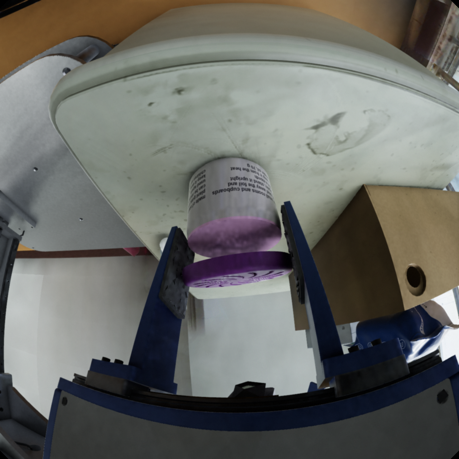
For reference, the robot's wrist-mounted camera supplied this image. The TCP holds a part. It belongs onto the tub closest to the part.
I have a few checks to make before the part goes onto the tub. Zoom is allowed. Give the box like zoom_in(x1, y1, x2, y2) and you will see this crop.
zoom_in(170, 190, 320, 340)
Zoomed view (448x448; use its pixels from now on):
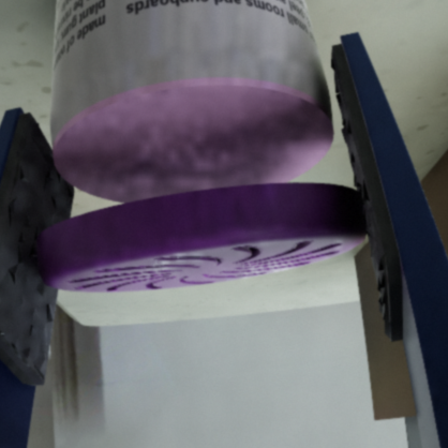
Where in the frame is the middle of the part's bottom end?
x=200, y=227
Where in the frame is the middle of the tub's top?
x=194, y=157
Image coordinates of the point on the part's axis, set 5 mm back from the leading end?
x=203, y=253
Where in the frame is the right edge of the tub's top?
x=333, y=142
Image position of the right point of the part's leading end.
x=357, y=204
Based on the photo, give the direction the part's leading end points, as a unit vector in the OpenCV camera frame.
[-0.13, -0.93, 0.34]
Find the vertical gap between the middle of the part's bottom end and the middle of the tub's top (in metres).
0.0151
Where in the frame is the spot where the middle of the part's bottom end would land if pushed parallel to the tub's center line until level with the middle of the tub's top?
x=192, y=156
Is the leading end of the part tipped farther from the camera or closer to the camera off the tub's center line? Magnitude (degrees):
7.8° closer
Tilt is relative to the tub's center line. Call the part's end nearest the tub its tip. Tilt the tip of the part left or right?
Right
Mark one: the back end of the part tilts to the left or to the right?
right
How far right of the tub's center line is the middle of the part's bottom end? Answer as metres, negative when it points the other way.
-0.0003
